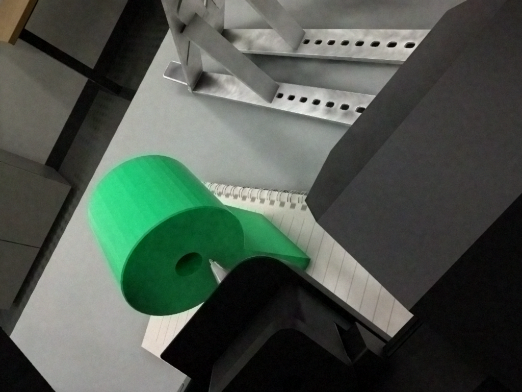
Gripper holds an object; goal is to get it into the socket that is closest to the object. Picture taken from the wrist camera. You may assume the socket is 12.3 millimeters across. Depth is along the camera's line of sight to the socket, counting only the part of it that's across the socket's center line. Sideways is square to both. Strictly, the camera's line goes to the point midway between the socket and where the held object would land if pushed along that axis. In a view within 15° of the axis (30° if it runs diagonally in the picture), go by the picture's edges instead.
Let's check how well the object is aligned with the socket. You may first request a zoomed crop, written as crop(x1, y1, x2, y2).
crop(140, 200, 240, 300)
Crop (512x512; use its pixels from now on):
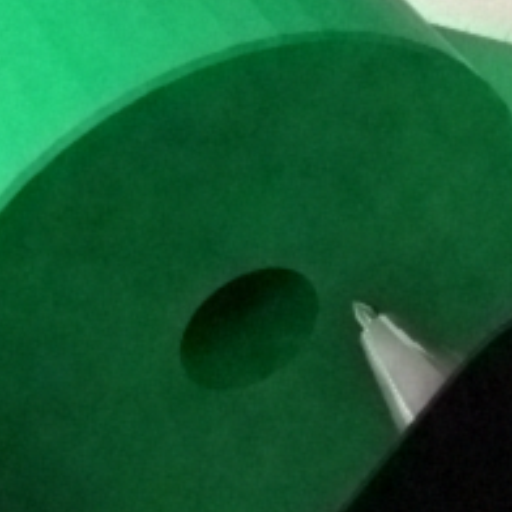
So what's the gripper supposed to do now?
Swing the object's tail end 2° left and 16° closer to the camera, pivoting on its leading end. Move the object 8 mm left. Then slide it straight in.
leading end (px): [355, 302]
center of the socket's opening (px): [250, 329]
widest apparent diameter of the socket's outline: 155 px
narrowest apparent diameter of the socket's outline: 101 px
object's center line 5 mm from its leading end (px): [392, 345]
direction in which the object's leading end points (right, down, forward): [-0.65, -0.62, 0.44]
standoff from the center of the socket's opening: 5 mm
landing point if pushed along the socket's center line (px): [328, 268]
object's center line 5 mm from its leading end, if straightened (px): [384, 339]
